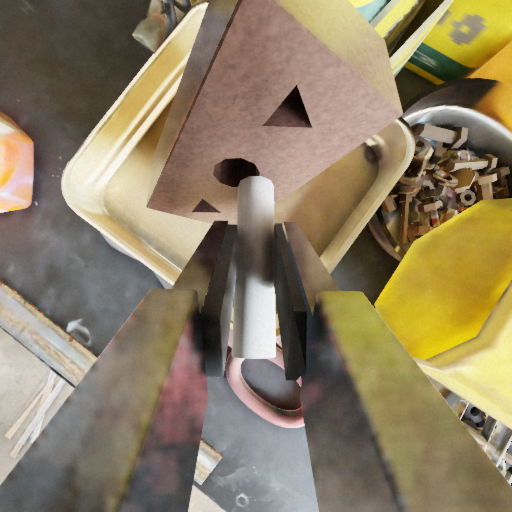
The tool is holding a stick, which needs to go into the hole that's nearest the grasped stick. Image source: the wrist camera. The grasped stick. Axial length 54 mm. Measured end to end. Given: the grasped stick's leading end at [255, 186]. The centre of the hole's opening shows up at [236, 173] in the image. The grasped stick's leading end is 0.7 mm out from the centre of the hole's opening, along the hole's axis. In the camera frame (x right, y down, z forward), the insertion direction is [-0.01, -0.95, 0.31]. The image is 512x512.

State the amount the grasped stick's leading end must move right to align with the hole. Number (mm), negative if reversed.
-7
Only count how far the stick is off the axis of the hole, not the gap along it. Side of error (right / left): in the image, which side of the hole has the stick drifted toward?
Right
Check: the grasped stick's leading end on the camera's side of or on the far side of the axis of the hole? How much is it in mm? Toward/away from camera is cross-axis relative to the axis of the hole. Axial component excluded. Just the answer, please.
6 mm to the far side
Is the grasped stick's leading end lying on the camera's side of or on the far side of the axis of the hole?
Far side
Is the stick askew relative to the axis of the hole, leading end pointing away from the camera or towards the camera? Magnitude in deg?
1 degree towards
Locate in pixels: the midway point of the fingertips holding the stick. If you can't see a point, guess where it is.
[255, 245]
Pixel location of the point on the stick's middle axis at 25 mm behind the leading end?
[254, 255]
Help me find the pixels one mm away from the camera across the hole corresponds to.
2.0
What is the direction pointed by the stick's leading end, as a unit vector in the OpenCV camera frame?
[0.01, -0.96, 0.29]
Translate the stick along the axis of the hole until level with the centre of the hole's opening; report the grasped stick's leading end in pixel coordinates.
[255, 184]
